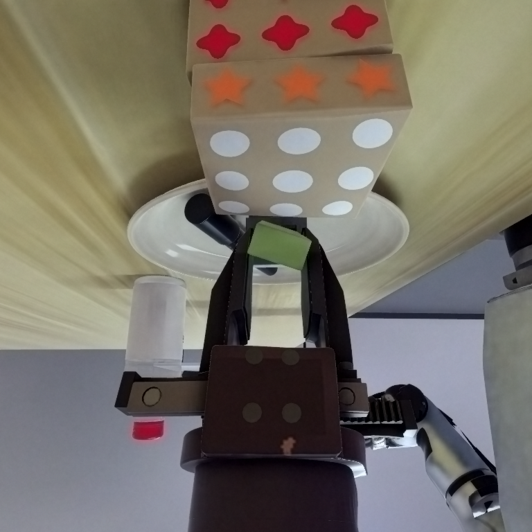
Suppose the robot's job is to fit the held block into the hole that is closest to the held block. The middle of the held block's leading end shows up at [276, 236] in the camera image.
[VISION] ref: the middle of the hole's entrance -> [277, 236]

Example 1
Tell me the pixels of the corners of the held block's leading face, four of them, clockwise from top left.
[261, 220], [298, 231], [291, 252], [255, 240]
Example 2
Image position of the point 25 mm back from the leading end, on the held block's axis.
[277, 239]
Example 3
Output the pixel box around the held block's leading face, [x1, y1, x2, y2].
[255, 220, 298, 252]
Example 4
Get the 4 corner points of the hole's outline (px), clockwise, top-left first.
[257, 225], [296, 224], [297, 247], [257, 247]
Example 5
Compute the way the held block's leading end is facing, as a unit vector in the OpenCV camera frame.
[0.01, -0.14, 0.99]
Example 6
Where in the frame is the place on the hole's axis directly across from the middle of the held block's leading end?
[277, 235]
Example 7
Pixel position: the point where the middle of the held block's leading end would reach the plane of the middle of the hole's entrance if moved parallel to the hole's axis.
[276, 236]
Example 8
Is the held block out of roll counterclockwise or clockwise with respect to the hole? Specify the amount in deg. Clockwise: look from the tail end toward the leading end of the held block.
19° clockwise
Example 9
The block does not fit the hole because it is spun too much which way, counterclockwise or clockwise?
clockwise
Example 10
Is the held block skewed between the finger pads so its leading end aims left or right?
Left
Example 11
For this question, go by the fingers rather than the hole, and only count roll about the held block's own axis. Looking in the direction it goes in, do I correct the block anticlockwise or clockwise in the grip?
anticlockwise
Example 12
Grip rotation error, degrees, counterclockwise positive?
-19°
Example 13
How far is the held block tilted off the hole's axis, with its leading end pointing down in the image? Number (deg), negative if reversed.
-12
